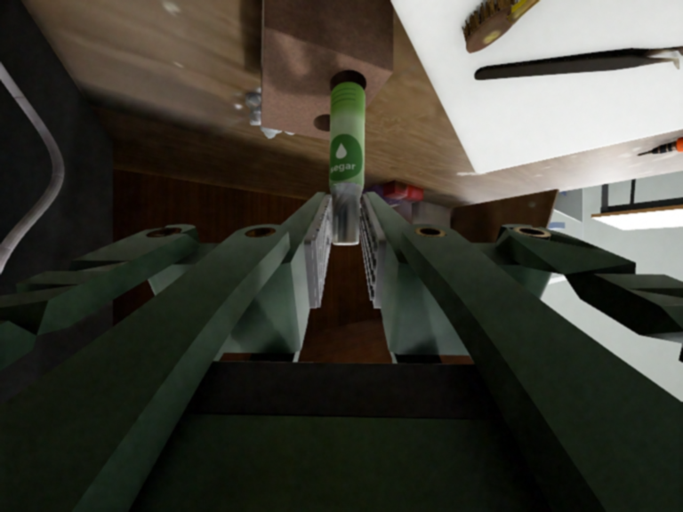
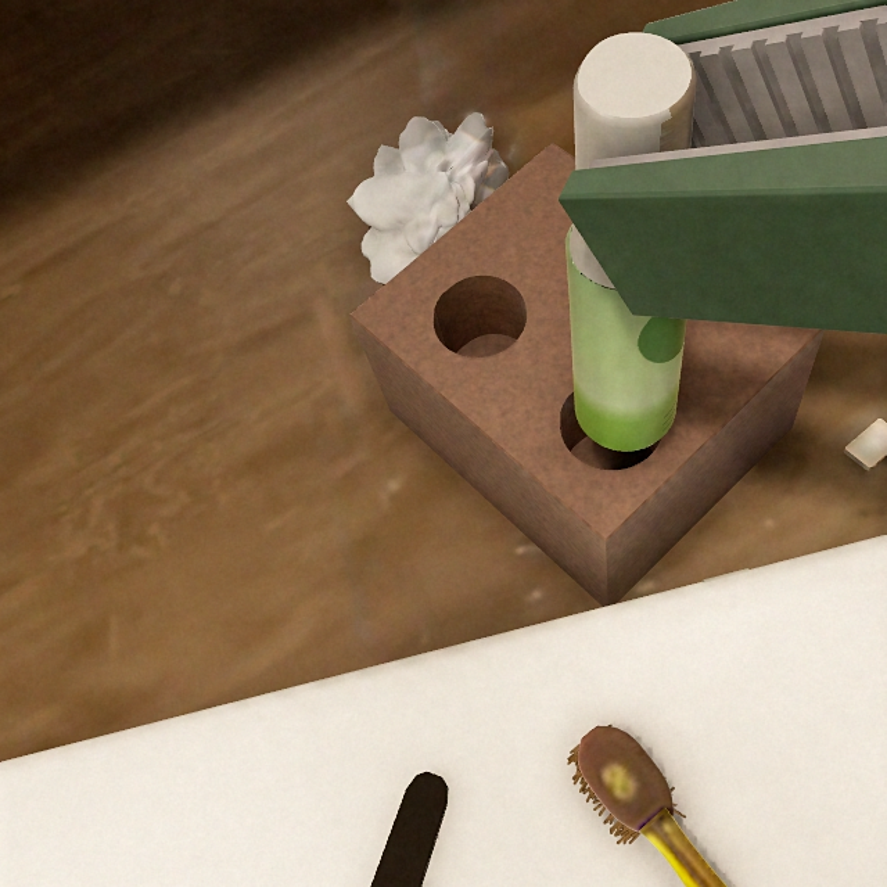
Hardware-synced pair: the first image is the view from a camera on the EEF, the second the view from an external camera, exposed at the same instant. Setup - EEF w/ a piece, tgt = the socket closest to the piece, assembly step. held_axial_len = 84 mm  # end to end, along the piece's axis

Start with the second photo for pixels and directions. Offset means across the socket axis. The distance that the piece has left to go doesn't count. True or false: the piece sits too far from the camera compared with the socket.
False

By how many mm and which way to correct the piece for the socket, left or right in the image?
3 mm left

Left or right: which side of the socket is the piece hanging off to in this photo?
right
